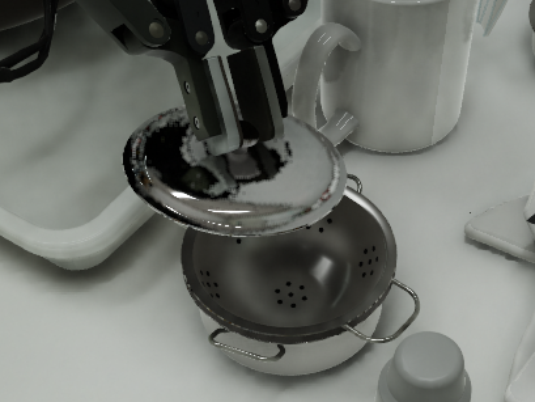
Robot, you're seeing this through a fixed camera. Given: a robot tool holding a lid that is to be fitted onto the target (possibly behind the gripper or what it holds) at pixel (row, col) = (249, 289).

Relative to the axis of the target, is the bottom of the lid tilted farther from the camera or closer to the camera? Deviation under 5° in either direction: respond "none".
closer

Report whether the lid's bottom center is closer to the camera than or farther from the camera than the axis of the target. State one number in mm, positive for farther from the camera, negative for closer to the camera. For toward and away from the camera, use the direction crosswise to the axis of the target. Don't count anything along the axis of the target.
12

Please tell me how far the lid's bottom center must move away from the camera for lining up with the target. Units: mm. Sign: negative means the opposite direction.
-12
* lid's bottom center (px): (236, 166)
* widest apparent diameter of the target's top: 216 px
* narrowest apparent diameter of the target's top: 162 px
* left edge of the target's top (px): (179, 254)
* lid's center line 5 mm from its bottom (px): (237, 156)
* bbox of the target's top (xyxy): [180, 172, 396, 335]
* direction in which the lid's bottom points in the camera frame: [-0.15, 0.68, 0.71]
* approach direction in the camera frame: [-0.04, 0.57, 0.82]
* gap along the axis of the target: 42 mm
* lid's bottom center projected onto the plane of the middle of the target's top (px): (242, 231)
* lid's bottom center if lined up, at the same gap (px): (287, 184)
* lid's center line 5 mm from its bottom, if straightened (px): (235, 157)
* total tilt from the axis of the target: 11°
